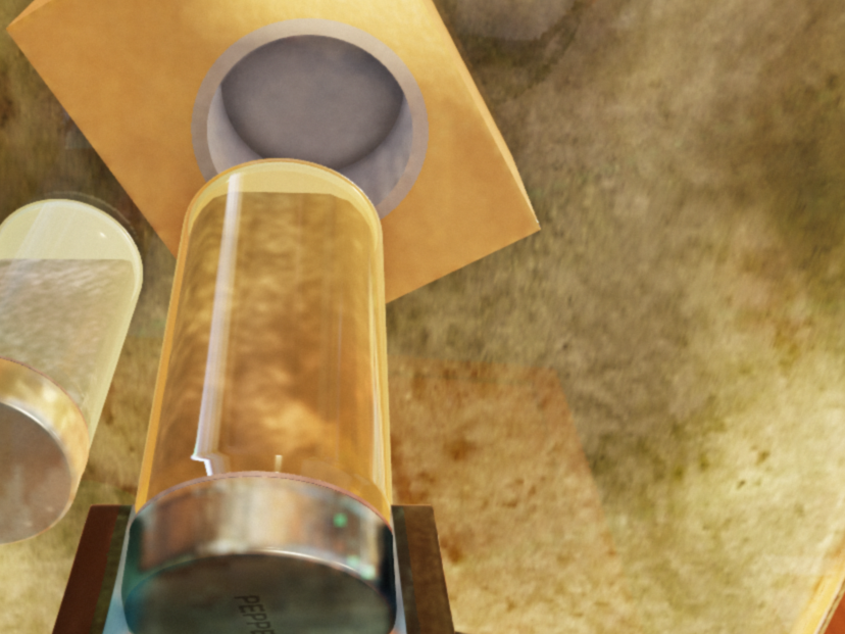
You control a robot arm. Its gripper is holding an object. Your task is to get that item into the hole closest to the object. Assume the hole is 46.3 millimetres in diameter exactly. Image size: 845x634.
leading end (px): [283, 229]
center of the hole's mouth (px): [310, 136]
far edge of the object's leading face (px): [278, 294]
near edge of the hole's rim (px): [318, 35]
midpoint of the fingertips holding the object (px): [261, 536]
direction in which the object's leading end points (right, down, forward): [0.01, -0.71, 0.70]
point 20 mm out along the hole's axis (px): [308, 172]
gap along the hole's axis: 12.2 mm
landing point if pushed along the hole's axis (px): [285, 205]
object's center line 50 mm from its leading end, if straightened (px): [271, 356]
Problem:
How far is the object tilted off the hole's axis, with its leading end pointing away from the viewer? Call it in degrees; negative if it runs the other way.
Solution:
-15
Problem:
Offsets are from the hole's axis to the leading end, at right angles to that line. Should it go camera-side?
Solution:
Yes.
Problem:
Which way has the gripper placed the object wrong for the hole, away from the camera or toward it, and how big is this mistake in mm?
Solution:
Away from the camera, 17.8 mm.
